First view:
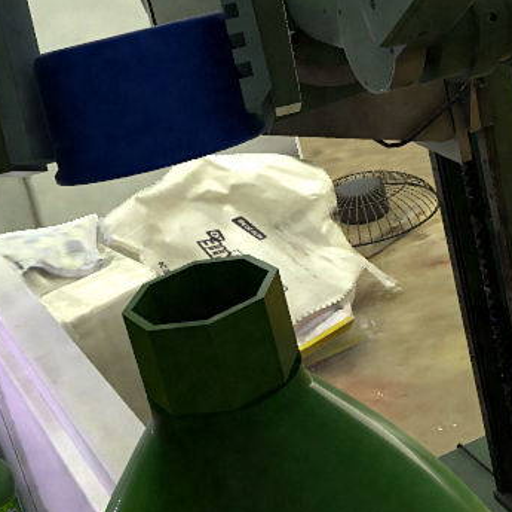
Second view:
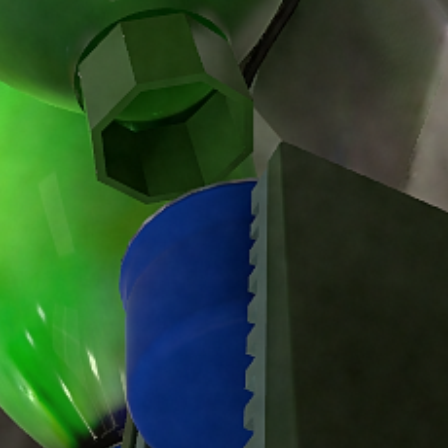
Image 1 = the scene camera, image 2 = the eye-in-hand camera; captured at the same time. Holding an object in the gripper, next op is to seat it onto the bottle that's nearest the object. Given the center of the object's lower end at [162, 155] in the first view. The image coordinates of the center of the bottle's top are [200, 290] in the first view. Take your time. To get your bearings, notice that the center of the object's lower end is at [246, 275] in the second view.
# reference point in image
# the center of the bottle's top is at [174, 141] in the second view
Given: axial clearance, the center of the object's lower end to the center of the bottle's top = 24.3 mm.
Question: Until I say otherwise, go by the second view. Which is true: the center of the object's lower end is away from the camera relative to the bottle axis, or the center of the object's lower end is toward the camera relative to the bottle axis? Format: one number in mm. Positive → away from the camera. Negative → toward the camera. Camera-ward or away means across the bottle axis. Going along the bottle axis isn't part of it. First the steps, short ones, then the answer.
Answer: The second view: leading end at [246, 275], bottle at [174, 141]
The first view: leading end at [162, 155], bottle at [200, 290]
Let g be the gap along the axis, d the offset away from the second view's camera, and s the offset to the right in the second view
s ≈ 3.7 mm
In the second view it looks 18.4 mm out along the axis: 0.69 g + 0.72 d - 0.01 s = 18.4
In the first view it looks 20.5 mm out along the axis: 0.92 g - 0.21 d - 0.34 s = 20.5
Solving: g = 24.2 mm, d = 2.4 mm
Final answer: 2.4
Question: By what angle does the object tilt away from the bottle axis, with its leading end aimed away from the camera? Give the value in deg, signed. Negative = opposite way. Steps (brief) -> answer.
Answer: Leading end at [246, 275]
10 mm back along its center line: [254, 340]
If it were straight, that would be at [268, 342]
The difference has a component of 5.3 px toward the camera
At about 5.08 px/mm, that's 5.3 / 5.08 = 1.0 mm
Its tail end leans asin(1.0 / 10) = 6° that way, so its leading end points away from the camera
Final answer: 6
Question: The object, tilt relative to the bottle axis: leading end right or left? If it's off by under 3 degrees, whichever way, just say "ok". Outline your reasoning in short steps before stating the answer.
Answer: Leading end at [246, 275]
10 mm back along its center line: [254, 340]
If it were straight, that would be at [268, 342]
The difference has a component of 12.4 px left
At about 8.63 px/mm, that's 12.4 / 8.63 = 1.4 mm
Its tail end leans asin(1.4 / 10) = 8° that way, so its leading end points right
Final answer: Right
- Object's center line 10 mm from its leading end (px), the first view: [145, 89]
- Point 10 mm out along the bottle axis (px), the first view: [184, 232]
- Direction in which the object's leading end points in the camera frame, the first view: [0.23, 0.96, 0.14]
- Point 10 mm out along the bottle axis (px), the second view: [189, 191]
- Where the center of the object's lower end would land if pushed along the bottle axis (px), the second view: [203, 144]
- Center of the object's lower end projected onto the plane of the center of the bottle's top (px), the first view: [203, 301]
